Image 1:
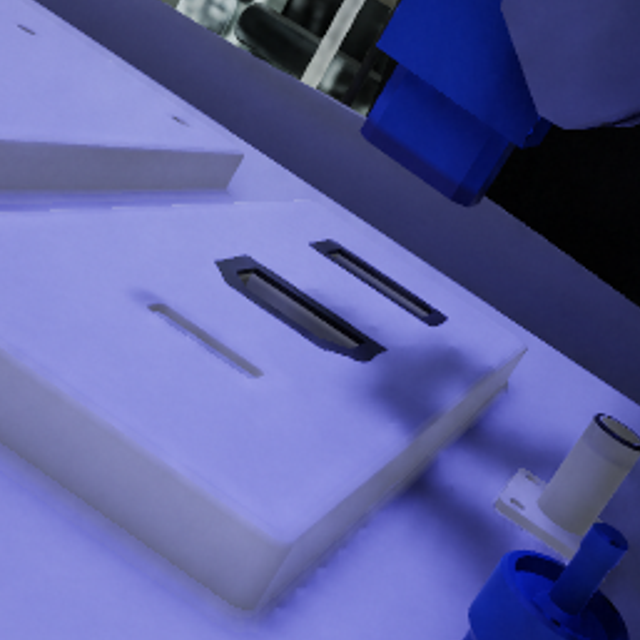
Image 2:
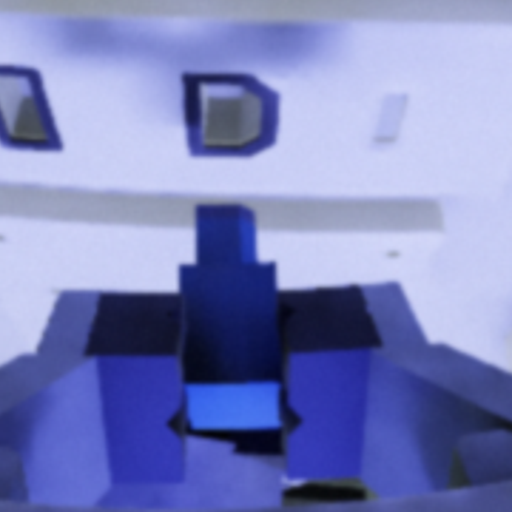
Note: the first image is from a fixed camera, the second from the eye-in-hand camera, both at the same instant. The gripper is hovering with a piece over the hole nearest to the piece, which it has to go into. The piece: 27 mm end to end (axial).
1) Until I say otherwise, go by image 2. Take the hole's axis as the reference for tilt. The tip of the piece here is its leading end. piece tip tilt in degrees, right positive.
-4
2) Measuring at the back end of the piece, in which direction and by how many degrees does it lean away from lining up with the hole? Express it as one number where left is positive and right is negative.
-4°
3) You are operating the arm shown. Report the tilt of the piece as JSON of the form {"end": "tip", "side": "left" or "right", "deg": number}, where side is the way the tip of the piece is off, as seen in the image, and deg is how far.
{"end": "tip", "side": "left", "deg": 4}
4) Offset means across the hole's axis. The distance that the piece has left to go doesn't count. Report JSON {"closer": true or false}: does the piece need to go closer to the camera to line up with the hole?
{"closer": false}
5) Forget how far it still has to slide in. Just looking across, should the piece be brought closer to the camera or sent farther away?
farther away
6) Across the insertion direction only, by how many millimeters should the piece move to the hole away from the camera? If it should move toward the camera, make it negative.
+4.6 mm
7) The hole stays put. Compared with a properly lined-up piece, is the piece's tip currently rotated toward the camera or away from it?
The tip is rotated 2° away from the camera.
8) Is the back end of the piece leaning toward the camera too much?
Yes
